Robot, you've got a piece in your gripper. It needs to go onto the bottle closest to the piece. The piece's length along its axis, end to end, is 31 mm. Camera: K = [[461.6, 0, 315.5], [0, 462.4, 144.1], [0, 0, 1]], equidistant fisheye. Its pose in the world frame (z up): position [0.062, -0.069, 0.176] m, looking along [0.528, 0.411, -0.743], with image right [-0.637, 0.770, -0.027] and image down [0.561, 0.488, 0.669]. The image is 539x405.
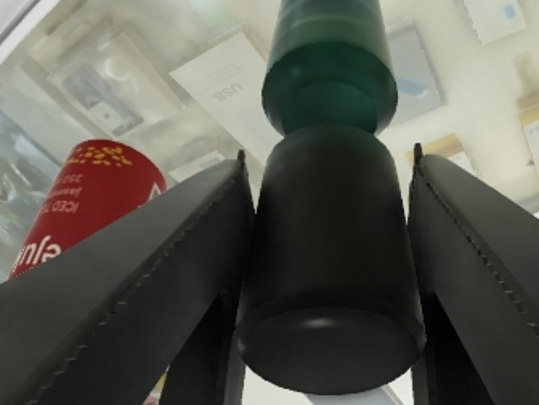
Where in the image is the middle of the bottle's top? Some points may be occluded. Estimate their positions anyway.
(329, 122)
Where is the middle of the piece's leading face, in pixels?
(330, 180)
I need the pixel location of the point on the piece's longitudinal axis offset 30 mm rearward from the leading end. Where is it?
(329, 347)
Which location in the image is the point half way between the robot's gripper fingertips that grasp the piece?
(328, 193)
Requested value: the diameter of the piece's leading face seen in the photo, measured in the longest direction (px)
134 px
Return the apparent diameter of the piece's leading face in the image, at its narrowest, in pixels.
106 px
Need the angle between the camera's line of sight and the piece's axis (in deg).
38°
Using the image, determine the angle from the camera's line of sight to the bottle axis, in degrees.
39°
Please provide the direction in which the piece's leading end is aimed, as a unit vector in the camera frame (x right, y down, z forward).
[0.03, -0.55, 0.84]
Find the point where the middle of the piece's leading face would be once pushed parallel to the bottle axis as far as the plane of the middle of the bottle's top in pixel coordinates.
(330, 101)
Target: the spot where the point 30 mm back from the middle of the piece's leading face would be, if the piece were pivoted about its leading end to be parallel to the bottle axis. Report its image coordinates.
(328, 364)
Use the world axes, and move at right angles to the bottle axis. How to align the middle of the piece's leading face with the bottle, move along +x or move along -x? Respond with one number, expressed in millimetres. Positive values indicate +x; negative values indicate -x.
+3.9
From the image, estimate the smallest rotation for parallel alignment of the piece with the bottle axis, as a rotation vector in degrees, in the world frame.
[-6, 7, 0]
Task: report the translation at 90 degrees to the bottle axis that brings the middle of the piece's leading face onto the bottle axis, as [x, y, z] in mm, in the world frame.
[3.9, 3.1, 0.0]
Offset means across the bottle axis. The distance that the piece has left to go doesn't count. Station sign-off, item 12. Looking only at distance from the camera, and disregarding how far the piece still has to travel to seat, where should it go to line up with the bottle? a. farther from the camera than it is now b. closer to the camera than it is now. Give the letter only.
a
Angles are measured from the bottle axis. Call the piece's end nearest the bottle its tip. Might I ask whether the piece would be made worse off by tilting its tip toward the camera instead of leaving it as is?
No
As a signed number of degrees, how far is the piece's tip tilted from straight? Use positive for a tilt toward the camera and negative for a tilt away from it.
-9°
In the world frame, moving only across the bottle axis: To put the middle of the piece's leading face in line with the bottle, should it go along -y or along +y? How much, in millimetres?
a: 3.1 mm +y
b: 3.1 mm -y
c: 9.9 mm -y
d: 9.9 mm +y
a
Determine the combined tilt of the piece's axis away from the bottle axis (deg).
9°
